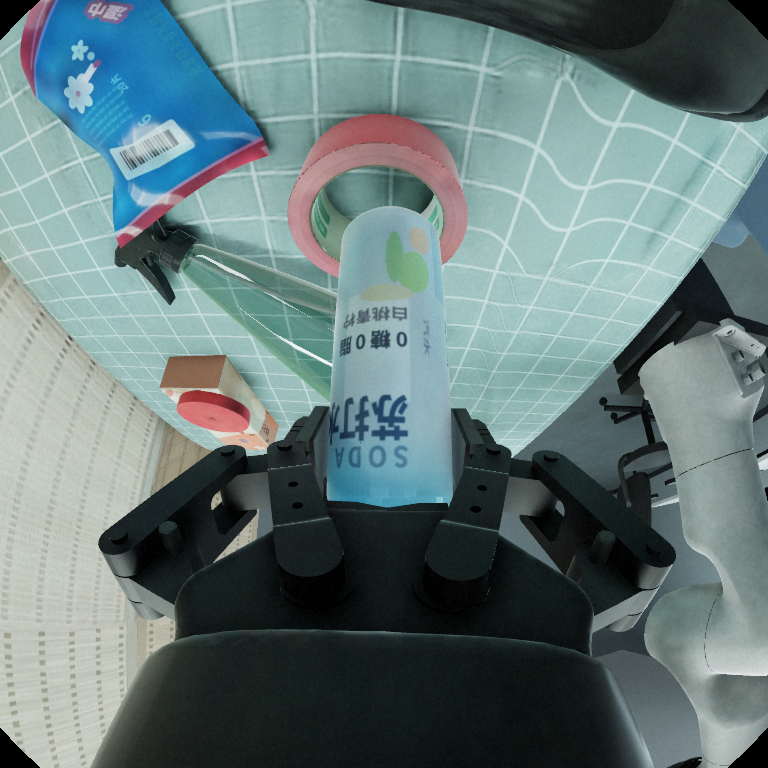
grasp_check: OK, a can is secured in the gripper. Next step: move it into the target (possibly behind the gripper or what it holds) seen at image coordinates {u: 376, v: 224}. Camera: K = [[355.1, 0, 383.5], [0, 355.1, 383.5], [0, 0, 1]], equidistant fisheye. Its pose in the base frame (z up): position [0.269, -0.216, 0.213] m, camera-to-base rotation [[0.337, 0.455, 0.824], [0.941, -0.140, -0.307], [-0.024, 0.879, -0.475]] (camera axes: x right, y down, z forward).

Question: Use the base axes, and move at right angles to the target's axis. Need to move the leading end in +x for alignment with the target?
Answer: no
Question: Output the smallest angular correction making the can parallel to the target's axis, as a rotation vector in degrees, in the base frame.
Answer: [-3, -11, 0]
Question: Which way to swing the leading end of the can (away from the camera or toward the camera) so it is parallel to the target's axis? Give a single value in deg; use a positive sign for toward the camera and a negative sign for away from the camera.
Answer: -11
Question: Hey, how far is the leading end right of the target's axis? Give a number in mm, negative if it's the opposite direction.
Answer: 7.7
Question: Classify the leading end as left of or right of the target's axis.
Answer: right
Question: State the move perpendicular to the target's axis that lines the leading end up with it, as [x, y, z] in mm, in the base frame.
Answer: [-2.7, -7.2, 0.0]
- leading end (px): (390, 232)
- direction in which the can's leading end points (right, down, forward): [0.01, -0.96, 0.29]
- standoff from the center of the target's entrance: 7.7 mm
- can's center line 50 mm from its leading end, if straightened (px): (389, 299)
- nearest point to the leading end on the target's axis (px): (376, 232)
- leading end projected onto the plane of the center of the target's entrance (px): (390, 224)
